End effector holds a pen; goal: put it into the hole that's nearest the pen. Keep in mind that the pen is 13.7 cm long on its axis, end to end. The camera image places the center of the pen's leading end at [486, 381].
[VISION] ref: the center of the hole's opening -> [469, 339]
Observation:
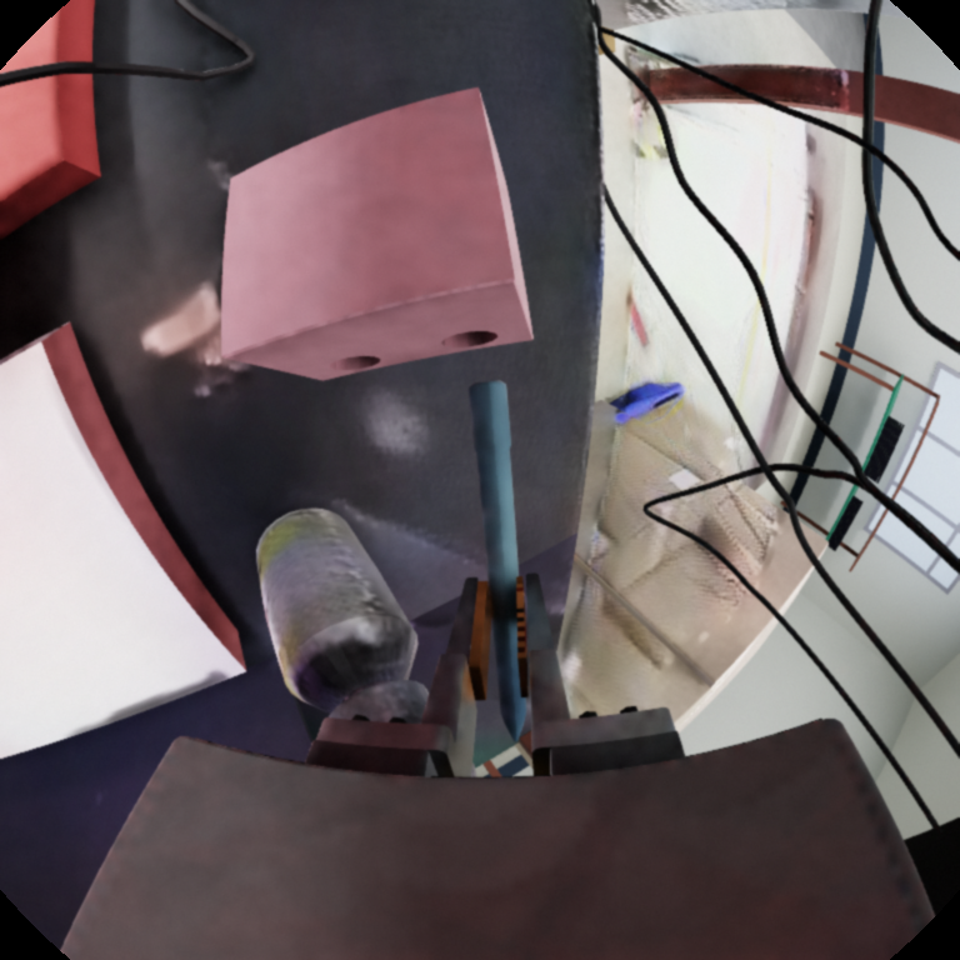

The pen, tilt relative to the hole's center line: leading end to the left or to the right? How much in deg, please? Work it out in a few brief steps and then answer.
Leading end at [486, 381]
50 mm back along its center line: [500, 544]
If it were straight, that would be at [508, 550]
The difference has a component of 6.3 px to the left
At about 3.29 px/mm, that's 6.3 / 3.29 = 1.9 mm
Its tail end leans asin(1.9 / 50) = 2° that way, so its leading end points to the right
=> 2 deg right
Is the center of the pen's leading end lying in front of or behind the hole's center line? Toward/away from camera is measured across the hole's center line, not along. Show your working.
Leading end at [486, 381], hole at [469, 339]
Gap along the axis ≈ 10.8 mm
Pushed straight in, it lands at [482, 346]
Its miss has a component of 8.0 px away from the viewer
Scale that way ≈ 0.88 px/mm
Offset = 8.0 / 0.88 = 9.1 mm
=> behind
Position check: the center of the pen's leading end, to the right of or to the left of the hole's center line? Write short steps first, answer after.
Leading end at [486, 381], hole at [469, 339]
Gap along the axis ≈ 10.8 mm
Pushed straight in, it lands at [482, 346]
Its miss has a component of 11.5 px to the right
Scale that way ≈ 3.53 px/mm
Offset = 11.5 / 3.53 = 3.3 mm
=> right
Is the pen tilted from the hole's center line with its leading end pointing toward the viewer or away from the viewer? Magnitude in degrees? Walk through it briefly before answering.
If it were straight, the pen would be seen about 81° from end-on
It's seen about 90° from end-on
Its tail end leans 90 - 81 = 9° away from the viewer, so its leading end points toward the viewer
=> 9 deg toward
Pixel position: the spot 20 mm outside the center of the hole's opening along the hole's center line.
[478, 410]
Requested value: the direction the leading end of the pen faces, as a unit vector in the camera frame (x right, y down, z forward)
[-0.09, -0.97, -0.21]
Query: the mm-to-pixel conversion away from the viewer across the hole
0.9
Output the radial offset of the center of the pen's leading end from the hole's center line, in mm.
9.6
